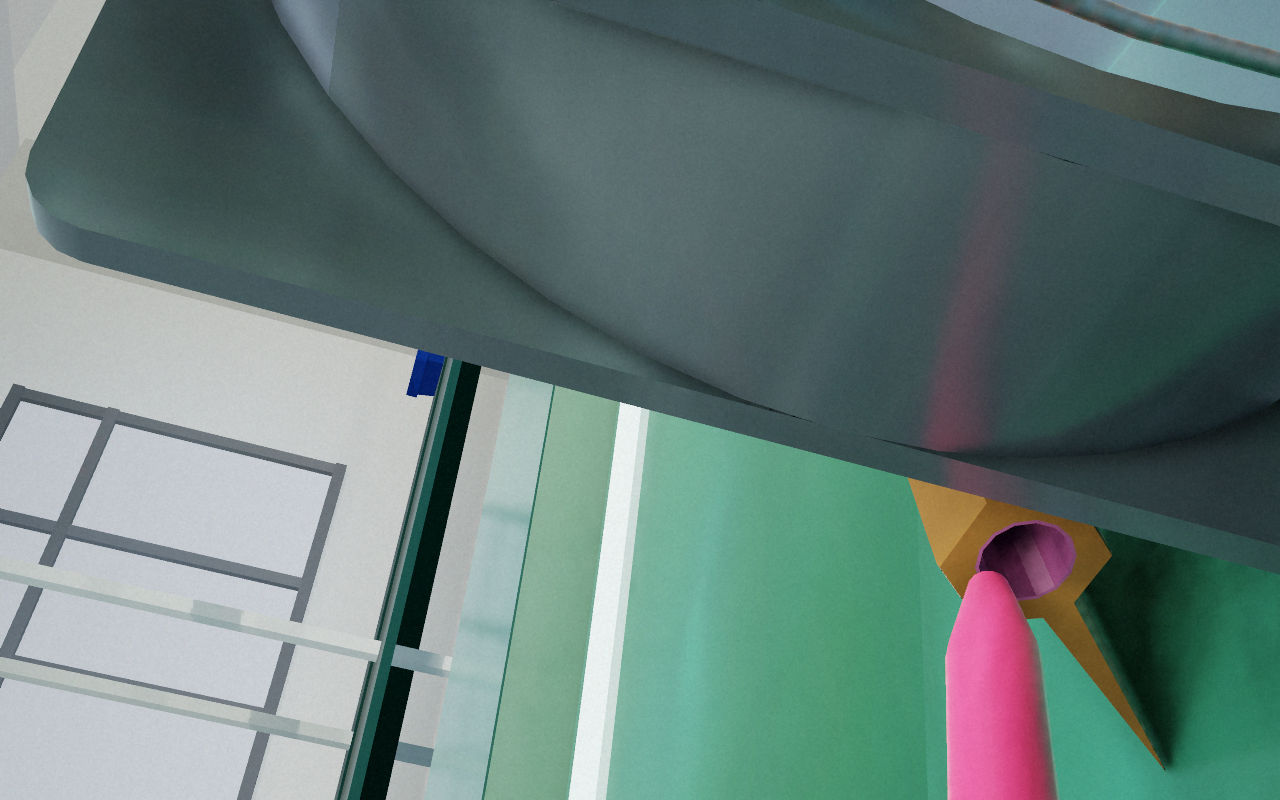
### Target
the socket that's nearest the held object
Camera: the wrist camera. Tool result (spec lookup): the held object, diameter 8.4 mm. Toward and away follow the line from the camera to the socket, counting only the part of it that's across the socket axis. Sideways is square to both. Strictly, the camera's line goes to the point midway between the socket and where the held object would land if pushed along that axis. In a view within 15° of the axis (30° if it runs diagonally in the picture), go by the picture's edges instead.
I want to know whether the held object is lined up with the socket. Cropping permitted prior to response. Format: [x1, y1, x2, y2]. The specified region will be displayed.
[780, 380, 1200, 800]
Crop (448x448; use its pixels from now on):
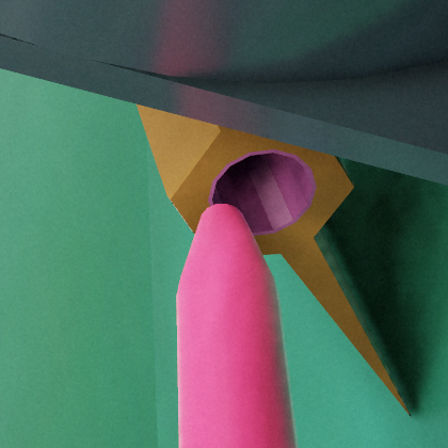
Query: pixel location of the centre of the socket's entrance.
(262, 193)
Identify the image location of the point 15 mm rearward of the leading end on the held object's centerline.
(229, 321)
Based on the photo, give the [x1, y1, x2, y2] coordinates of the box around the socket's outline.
[212, 153, 311, 232]
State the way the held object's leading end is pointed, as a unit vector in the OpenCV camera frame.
[0.19, -0.42, 0.89]
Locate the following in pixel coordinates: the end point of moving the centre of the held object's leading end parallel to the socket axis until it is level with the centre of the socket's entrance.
(209, 187)
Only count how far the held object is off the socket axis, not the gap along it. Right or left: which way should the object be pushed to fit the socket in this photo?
It should be pushed to the right.
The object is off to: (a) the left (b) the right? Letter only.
a
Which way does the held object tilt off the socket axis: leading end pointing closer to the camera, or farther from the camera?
Farther
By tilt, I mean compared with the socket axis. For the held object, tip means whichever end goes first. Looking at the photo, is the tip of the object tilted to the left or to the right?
To the right.
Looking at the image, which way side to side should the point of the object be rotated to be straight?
Left
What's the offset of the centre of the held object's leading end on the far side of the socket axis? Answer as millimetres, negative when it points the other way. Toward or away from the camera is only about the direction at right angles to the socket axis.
-2.9
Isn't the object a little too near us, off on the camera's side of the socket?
Yes
